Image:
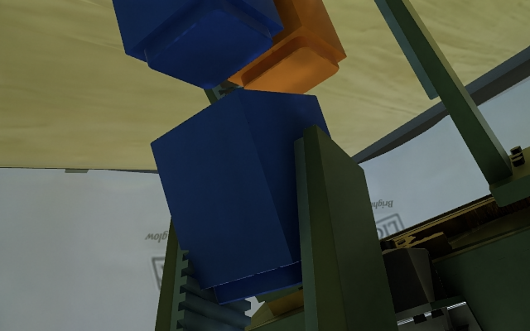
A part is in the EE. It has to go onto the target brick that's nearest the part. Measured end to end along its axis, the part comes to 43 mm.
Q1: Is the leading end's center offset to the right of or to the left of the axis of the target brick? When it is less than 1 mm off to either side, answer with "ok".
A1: ok
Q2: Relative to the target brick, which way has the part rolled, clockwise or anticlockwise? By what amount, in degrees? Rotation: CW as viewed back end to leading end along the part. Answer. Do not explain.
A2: Anticlockwise, 8 deg
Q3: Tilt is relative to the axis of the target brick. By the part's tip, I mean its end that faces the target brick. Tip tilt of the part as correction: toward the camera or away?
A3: As correction, the tip should be tilted 11° away from the camera.
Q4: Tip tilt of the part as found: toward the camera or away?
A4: As found, the tip is tilted 11° toward the camera.
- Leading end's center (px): [234, 118]
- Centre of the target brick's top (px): [212, 55]
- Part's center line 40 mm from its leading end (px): [283, 268]
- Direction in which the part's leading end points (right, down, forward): [-0.31, -0.94, 0.16]
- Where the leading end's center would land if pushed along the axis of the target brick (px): [214, 55]
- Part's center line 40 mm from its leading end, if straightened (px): [283, 267]
